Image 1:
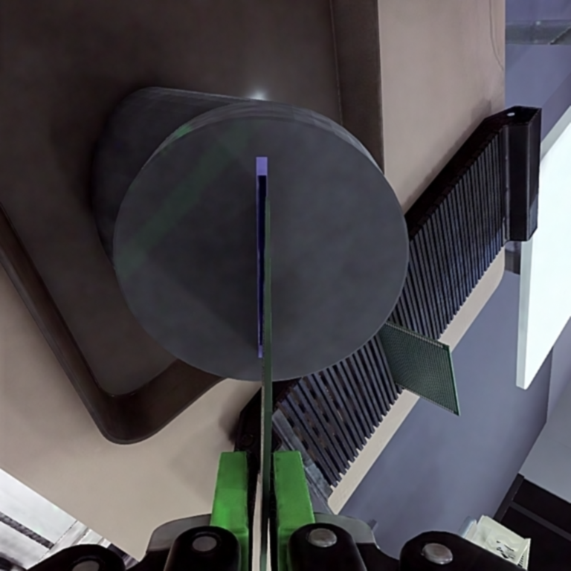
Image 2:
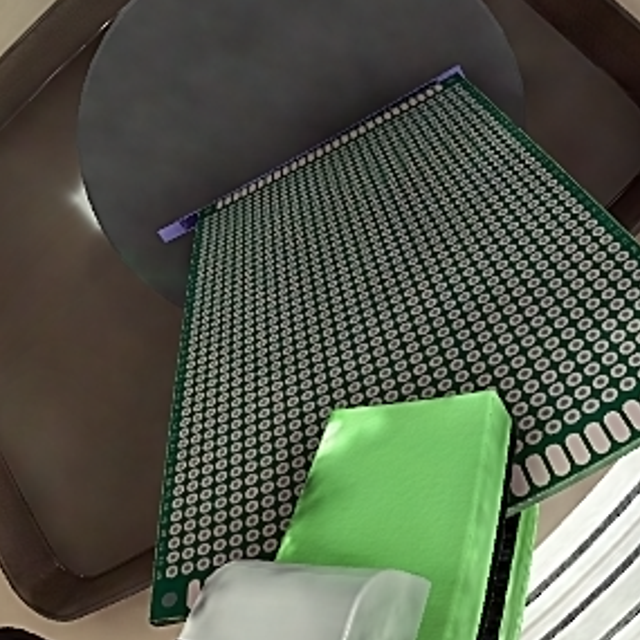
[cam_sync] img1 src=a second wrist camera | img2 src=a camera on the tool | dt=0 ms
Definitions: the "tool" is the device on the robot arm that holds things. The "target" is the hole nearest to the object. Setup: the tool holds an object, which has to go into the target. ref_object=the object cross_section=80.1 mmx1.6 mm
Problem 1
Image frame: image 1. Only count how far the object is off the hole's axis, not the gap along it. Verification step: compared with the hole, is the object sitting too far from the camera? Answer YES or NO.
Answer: YES
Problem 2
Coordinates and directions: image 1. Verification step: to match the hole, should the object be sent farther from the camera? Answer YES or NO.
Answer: NO
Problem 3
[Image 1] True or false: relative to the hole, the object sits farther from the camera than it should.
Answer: True
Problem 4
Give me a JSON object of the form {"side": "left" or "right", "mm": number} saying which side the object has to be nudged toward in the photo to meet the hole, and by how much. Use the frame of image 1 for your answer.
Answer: {"side": "left", "mm": 1}
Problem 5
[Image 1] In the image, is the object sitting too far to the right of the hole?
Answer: Yes
